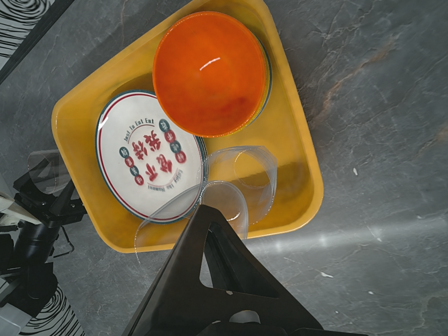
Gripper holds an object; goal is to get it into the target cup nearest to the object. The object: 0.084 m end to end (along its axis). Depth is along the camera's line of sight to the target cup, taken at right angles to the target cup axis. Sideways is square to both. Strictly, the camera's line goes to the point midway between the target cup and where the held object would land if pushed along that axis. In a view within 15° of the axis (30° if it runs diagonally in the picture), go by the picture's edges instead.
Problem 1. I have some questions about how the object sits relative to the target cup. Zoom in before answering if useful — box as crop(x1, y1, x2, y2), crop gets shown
crop(140, 150, 300, 310)
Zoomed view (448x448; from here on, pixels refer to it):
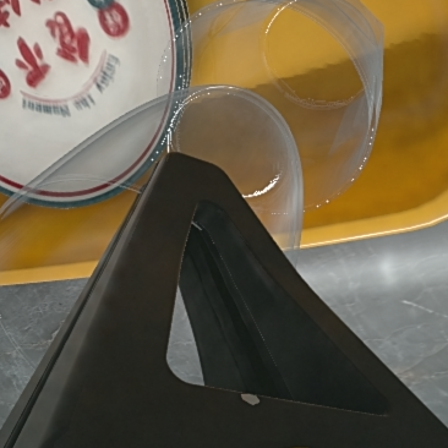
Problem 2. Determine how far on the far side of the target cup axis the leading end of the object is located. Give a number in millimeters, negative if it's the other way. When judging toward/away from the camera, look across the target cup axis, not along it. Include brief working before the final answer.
Leading end at [230, 145], target cup at [258, 110]
Gap along the axis ≈ 10.9 mm
Pushed straight in, it lands at [242, 133]
Its miss has a component of 28.0 px further from the camera
Scale that way ≈ 2.38 px/mm
Offset = 28.0 / 2.38 = 11.8 mm
Final answer: 11.8
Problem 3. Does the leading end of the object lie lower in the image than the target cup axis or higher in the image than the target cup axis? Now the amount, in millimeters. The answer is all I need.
Lower, 2.1 mm
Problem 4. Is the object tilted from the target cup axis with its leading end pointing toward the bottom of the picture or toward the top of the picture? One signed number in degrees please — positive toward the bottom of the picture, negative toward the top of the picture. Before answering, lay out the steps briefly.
Leading end at [230, 145]
10 mm back along its center line: [221, 159]
If it were straight, that would be at [218, 157]
The difference has a component of 3.3 px toward the bottom of the picture
At about 2.99 px/mm, that's 3.3 / 2.99 = 1.1 mm
Its back end leans asin(1.1 / 10) = 6° that way, so its leading end points toward the top of the picture
Final answer: -6
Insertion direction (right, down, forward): [0.39, -0.26, 0.89]
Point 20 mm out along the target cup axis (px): [236, 130]
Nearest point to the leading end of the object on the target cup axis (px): [246, 120]
